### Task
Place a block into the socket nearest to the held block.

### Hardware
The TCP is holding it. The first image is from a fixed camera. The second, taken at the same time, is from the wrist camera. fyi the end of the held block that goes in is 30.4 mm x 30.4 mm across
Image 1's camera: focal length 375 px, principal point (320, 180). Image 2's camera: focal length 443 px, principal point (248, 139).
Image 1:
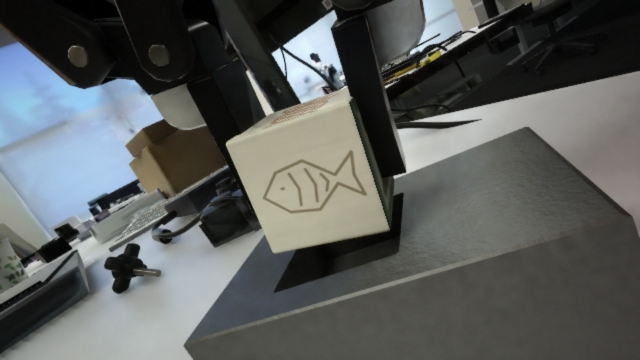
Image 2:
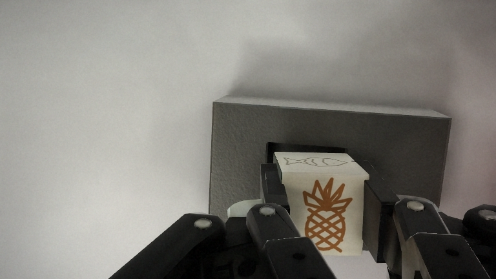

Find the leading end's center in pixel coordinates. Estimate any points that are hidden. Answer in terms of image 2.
(308, 187)
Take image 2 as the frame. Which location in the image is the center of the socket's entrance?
(303, 184)
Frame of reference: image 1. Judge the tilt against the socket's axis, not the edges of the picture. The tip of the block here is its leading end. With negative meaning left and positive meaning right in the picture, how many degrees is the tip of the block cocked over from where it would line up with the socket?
-8°
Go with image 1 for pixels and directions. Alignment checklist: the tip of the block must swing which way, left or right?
right
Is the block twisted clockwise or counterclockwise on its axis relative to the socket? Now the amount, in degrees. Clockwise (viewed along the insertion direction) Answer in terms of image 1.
1° counterclockwise
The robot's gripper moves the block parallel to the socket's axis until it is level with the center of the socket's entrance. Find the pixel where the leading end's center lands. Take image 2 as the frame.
(308, 183)
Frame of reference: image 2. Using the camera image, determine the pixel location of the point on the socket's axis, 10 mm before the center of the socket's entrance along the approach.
(303, 191)
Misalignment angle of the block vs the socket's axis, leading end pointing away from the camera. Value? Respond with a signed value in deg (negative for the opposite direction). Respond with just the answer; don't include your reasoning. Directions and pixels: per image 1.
4
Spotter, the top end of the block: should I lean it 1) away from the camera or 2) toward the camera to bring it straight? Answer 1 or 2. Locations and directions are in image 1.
1
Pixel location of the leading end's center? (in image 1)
(339, 215)
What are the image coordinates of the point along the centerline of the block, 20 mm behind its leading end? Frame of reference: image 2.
(317, 204)
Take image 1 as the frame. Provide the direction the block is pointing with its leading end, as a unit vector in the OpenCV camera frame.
[0.33, 0.90, 0.29]
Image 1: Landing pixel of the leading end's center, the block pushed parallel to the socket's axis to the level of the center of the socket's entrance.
(350, 235)
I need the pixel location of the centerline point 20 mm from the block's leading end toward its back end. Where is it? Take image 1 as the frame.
(315, 147)
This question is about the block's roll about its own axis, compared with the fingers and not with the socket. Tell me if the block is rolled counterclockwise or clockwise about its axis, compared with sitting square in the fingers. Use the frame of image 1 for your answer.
Clockwise
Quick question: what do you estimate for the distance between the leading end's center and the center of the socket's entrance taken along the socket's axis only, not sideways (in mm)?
7
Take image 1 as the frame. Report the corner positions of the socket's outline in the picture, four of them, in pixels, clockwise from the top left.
(307, 228), (403, 191), (399, 253), (272, 293)
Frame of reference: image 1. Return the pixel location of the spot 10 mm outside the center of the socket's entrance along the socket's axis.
(327, 208)
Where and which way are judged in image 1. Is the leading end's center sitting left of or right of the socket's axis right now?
Right
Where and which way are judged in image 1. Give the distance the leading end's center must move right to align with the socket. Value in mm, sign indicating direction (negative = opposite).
-2
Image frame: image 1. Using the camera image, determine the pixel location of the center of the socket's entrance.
(343, 238)
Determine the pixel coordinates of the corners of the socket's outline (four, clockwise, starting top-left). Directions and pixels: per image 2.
(266, 141), (348, 148), (340, 226), (261, 218)
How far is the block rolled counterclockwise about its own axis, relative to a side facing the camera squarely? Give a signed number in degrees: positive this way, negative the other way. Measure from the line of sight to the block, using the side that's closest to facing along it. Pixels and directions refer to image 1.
-18
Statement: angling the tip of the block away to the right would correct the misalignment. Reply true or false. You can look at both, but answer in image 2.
true
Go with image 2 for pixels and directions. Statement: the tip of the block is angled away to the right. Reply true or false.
false
